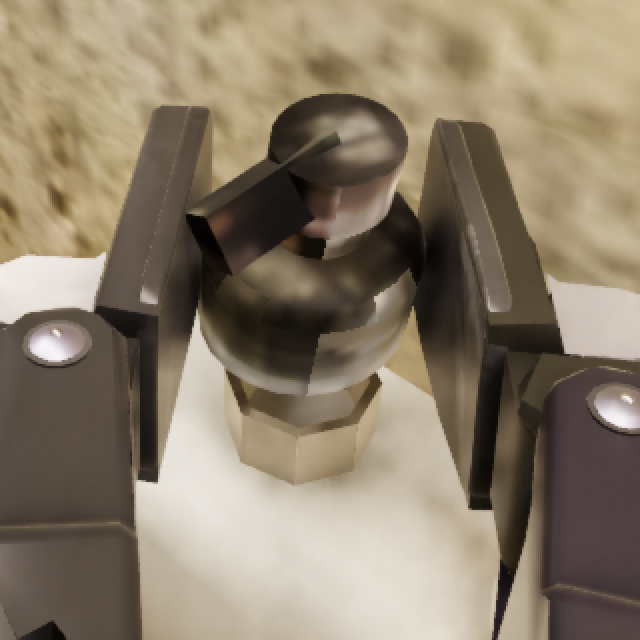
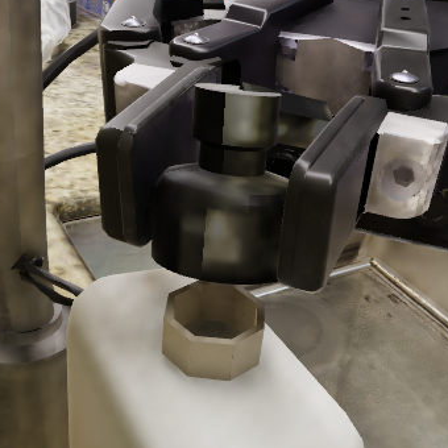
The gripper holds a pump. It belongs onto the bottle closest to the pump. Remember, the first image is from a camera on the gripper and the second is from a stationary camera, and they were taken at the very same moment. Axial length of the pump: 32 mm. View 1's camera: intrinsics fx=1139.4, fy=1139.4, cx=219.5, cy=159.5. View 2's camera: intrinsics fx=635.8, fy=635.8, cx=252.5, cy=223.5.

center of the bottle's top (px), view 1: (302, 375)
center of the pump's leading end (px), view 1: (302, 311)
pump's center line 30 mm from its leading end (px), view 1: (338, 138)
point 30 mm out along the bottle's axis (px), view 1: (312, 187)
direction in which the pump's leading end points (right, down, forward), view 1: [-0.07, 0.68, 0.73]
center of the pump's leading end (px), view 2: (223, 261)
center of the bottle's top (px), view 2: (215, 310)
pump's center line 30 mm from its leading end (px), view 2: (238, 91)
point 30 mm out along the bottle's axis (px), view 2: (231, 165)
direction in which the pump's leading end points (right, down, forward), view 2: [-0.10, 0.95, 0.31]
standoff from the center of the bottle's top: 11.1 mm
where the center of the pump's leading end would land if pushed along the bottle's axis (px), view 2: (217, 310)
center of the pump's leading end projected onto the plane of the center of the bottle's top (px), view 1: (299, 375)
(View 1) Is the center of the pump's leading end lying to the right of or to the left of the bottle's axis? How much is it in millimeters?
left, 0.4 mm
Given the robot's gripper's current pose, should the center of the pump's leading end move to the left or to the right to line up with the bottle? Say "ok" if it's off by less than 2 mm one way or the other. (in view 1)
ok
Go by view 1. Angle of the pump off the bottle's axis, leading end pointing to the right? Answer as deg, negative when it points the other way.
-5.2
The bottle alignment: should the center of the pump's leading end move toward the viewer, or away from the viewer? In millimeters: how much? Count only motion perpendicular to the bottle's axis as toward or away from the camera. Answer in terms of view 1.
away, 0.1 mm
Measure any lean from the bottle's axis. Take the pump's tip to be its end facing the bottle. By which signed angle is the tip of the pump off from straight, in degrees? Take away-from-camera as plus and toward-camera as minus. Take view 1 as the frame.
+10.6°
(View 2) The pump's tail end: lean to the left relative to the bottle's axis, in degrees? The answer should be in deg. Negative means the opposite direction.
1.2
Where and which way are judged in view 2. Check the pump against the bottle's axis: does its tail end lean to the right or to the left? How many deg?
left, 1.2°
